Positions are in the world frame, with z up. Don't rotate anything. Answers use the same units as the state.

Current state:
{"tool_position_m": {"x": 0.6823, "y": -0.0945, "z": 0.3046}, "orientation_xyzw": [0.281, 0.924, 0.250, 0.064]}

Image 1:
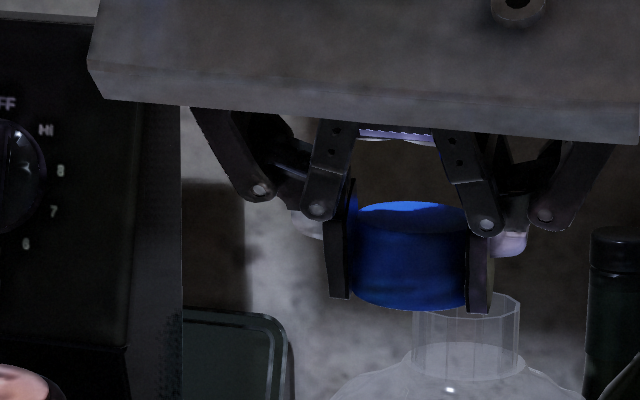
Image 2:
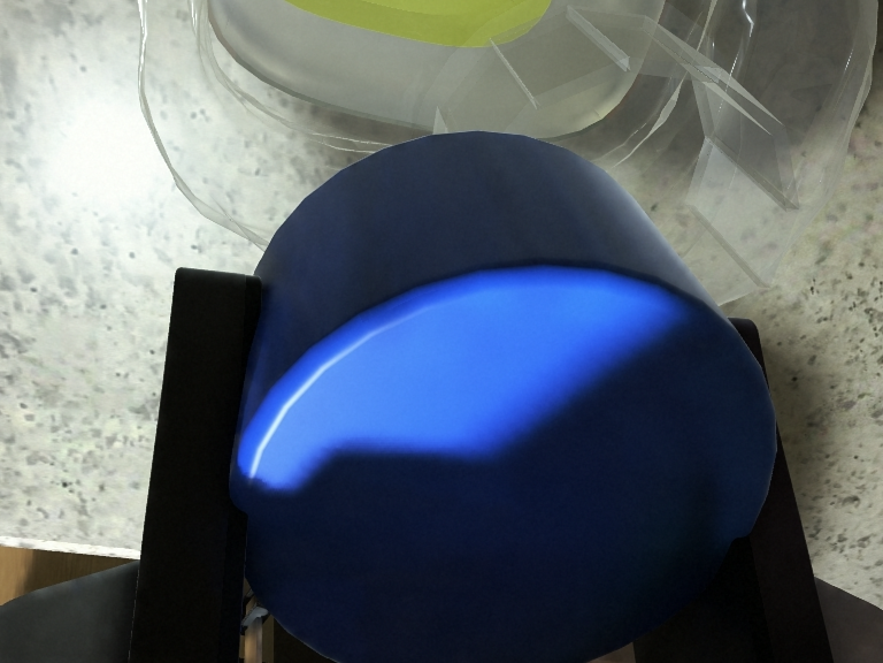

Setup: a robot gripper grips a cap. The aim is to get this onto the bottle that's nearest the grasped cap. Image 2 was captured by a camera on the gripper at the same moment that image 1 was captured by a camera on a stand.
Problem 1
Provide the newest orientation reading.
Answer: [0.281, 0.924, 0.250, 0.064]
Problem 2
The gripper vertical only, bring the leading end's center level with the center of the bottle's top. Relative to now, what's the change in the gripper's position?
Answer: {"x": 0.0000, "y": 0.0000, "z": -0.0053}
